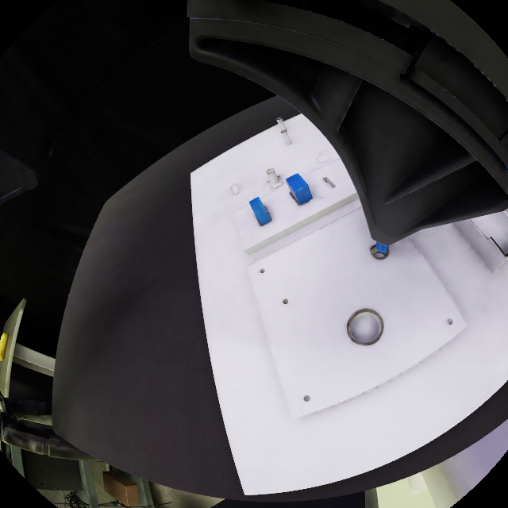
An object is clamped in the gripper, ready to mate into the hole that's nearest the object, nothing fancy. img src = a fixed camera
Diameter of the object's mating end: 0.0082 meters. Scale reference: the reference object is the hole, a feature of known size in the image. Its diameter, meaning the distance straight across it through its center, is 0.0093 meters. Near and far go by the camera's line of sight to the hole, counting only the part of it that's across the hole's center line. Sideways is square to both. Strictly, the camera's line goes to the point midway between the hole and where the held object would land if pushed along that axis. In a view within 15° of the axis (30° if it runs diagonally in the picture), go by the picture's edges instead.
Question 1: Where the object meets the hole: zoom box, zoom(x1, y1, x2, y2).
zoom(310, 180, 410, 280)
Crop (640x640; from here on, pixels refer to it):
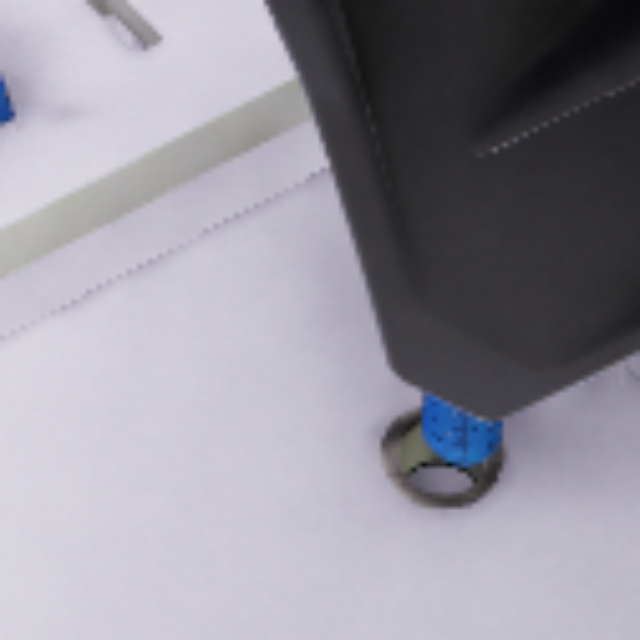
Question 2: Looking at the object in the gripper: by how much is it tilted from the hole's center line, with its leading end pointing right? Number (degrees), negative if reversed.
1
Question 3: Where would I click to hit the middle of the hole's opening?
(442, 454)
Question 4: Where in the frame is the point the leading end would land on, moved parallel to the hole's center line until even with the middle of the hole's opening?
(459, 450)
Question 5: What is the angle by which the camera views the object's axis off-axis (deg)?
33 degrees
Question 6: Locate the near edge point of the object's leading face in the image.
(458, 467)
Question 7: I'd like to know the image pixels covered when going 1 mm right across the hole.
9.6
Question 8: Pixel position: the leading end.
(461, 431)
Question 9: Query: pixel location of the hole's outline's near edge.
(438, 495)
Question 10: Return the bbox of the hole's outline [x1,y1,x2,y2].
[398, 415, 487, 495]
